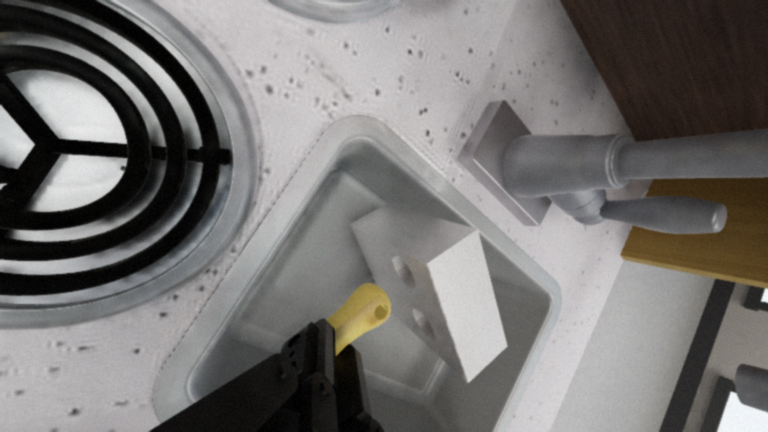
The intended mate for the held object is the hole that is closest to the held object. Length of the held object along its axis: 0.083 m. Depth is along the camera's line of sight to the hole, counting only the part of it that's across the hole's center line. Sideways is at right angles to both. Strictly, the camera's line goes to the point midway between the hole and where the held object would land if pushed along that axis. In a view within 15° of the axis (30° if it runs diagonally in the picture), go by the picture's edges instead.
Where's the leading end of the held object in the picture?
(385, 292)

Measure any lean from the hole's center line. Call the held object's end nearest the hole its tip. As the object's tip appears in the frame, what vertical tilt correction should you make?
Tip tilted down

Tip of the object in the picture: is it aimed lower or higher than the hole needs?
higher

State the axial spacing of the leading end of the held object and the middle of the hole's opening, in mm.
20 mm

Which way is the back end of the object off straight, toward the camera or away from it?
Away from the camera, by 4.8°.

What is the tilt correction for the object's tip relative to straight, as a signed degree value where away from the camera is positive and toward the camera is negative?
+4.8°

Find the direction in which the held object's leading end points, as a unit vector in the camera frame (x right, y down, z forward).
[0.77, -0.56, 0.30]

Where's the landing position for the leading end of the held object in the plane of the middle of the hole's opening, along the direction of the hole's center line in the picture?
(413, 273)

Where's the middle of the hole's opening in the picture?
(403, 271)

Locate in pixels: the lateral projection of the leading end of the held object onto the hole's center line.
(376, 288)

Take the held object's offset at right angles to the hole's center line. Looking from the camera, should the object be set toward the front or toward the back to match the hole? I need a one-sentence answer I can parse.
It should be set toward the back.

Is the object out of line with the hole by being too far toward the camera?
Yes
